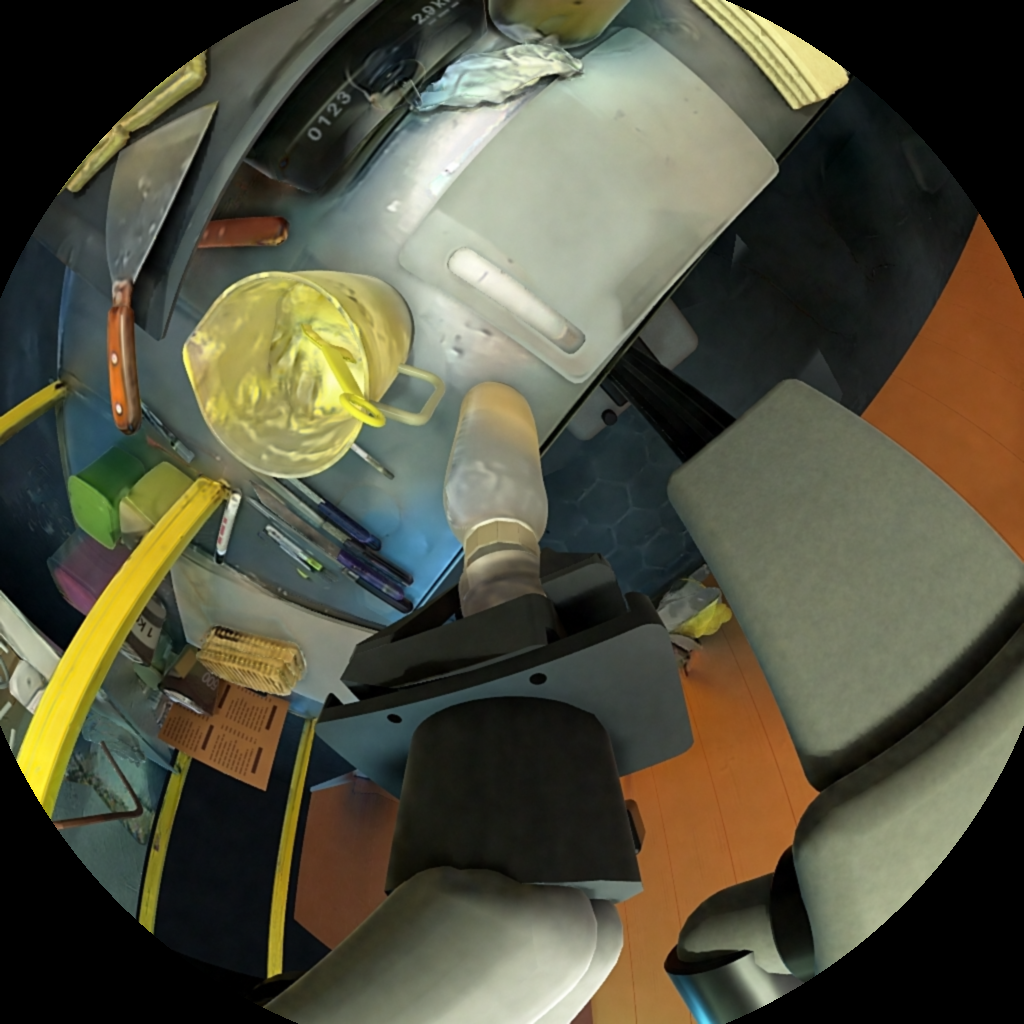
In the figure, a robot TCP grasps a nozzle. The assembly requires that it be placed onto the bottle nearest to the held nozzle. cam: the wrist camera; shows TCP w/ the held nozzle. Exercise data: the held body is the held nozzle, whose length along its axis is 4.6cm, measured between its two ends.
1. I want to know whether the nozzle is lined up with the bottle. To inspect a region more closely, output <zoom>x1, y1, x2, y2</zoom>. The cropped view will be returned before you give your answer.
<zoom>430, 510, 560, 640</zoom>
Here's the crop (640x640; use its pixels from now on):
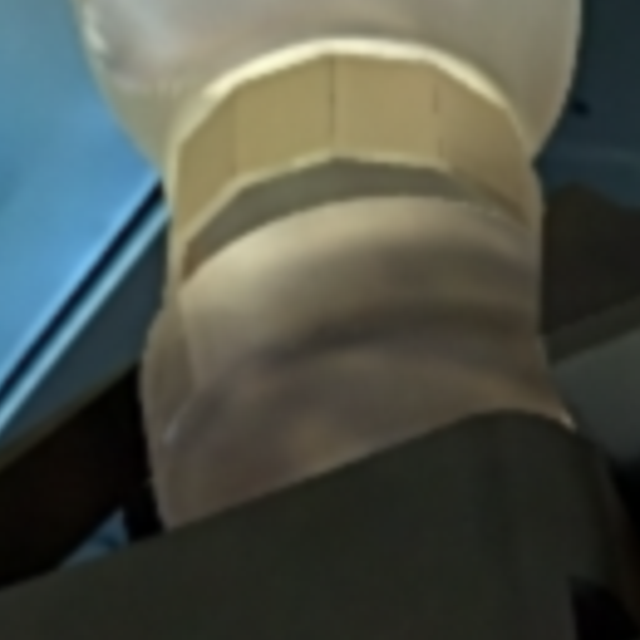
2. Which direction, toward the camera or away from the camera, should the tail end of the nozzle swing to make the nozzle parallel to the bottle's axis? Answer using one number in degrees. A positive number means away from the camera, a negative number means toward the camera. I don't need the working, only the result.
-1.2
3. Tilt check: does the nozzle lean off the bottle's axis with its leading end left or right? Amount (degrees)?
5.3 degrees left
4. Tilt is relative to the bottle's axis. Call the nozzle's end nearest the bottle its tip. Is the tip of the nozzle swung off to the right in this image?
No.
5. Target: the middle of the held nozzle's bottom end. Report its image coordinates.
(363, 353)
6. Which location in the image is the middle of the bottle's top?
(357, 295)
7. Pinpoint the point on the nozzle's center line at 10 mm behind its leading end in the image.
(375, 431)
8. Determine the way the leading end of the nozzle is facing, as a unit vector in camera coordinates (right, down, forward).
[-0.13, -0.60, 0.79]
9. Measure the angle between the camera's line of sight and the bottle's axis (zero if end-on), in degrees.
44.8
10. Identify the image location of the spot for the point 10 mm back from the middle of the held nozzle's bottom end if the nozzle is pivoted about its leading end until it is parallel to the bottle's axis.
(366, 431)
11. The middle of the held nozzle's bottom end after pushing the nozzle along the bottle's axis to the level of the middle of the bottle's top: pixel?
(360, 295)
